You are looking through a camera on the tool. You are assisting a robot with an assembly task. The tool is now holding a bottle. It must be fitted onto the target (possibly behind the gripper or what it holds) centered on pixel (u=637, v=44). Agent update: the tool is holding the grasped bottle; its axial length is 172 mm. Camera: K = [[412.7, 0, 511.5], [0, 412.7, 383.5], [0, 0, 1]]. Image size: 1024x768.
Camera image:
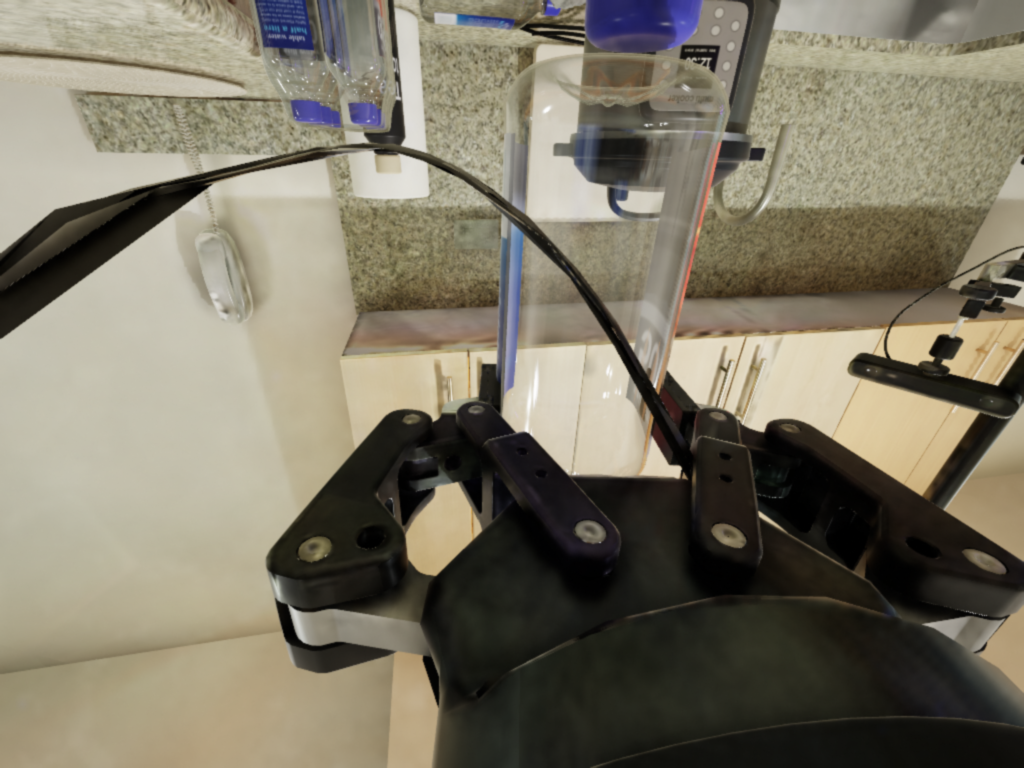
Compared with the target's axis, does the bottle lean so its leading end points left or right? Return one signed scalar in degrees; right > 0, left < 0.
1
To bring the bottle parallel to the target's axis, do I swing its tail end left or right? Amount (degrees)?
Right, 1 deg
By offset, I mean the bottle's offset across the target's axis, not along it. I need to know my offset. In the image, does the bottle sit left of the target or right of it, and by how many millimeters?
Left of it, 5.7 mm
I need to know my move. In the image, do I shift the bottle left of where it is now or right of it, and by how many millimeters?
Right of it, 5.7 mm
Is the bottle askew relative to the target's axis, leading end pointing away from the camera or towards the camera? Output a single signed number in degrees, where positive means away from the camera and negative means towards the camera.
3
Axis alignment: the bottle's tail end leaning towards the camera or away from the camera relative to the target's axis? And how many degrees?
Towards, 3 deg
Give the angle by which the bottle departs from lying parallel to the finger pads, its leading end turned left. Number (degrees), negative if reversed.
0
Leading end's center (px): (614, 73)
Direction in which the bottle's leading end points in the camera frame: [0.05, -0.89, -0.45]
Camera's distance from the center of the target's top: 15.5 cm
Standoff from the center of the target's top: 6.4 mm
